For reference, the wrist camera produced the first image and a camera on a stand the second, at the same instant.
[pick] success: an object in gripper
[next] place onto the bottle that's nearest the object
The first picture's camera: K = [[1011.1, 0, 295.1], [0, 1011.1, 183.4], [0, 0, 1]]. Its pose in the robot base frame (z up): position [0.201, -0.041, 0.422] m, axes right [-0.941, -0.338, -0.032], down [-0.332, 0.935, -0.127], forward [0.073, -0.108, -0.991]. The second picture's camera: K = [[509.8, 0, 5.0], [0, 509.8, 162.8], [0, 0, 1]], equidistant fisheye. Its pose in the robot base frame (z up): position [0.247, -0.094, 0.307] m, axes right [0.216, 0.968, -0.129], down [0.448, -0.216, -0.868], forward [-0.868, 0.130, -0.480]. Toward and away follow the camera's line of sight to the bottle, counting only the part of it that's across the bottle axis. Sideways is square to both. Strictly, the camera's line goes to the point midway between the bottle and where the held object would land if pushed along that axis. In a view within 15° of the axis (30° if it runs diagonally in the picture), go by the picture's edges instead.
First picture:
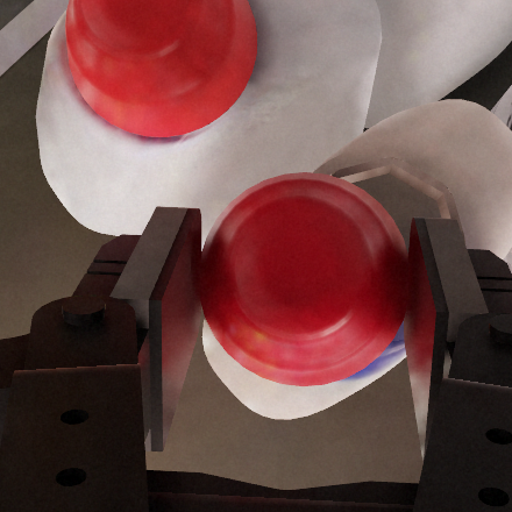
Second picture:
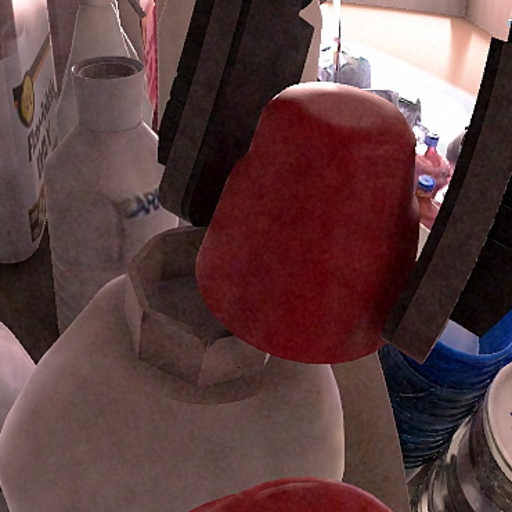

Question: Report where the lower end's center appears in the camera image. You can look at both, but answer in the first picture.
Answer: [304, 278]
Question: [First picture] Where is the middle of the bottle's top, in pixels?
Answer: [382, 239]
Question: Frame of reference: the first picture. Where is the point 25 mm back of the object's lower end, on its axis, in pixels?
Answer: [298, 269]
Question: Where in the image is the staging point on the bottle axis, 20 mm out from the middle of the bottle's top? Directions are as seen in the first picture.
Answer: [389, 229]
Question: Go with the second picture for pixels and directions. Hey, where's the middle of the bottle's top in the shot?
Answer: [212, 273]
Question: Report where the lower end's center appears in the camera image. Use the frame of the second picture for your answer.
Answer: [303, 277]
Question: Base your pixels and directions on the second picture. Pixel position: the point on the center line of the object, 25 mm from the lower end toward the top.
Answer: [338, 130]
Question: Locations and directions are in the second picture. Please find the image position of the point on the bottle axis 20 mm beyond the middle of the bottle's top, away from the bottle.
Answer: [226, 165]
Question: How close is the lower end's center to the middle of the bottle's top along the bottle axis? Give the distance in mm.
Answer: 3 mm
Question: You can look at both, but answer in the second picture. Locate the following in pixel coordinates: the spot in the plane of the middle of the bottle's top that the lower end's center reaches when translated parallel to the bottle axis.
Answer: [299, 291]
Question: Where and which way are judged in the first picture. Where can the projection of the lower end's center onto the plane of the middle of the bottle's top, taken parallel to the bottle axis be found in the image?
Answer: [304, 278]
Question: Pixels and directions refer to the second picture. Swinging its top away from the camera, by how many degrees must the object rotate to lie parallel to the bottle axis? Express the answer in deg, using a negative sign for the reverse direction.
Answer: 1
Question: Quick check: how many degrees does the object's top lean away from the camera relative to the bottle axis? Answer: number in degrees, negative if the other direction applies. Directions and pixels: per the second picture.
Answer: -1
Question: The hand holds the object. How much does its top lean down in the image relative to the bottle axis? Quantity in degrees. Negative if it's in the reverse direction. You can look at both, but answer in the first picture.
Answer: -1
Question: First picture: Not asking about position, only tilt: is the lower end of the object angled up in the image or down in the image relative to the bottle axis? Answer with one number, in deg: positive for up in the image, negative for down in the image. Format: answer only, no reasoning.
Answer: -1
